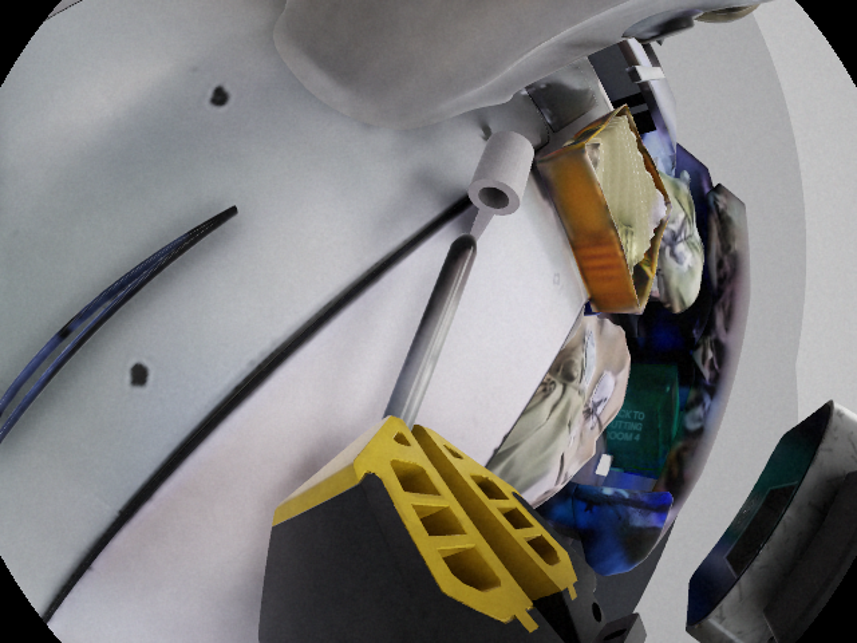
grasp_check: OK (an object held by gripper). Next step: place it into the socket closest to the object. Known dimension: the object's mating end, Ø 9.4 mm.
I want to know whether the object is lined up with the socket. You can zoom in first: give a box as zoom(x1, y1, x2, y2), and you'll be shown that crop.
zoom(400, 170, 600, 370)
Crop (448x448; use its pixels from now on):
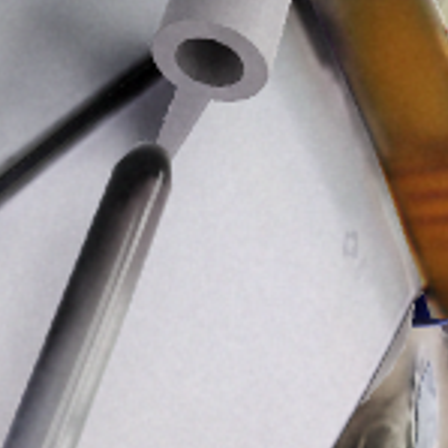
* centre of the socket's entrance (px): (209, 63)
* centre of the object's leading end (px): (152, 152)
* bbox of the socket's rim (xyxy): [174, 37, 244, 87]
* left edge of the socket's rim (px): (174, 50)
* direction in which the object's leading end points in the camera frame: [0.35, -0.90, 0.26]
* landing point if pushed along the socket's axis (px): (183, 68)

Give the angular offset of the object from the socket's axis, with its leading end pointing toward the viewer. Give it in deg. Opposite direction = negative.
1

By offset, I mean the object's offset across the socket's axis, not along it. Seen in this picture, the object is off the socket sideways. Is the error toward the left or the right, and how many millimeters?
Toward the left, 4 mm

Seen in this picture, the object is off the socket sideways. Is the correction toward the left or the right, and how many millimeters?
Toward the right, 4 mm

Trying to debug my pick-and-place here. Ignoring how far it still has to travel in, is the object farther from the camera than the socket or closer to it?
Farther

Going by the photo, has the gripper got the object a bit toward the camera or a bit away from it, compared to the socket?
A bit away from the camera, 4 mm.
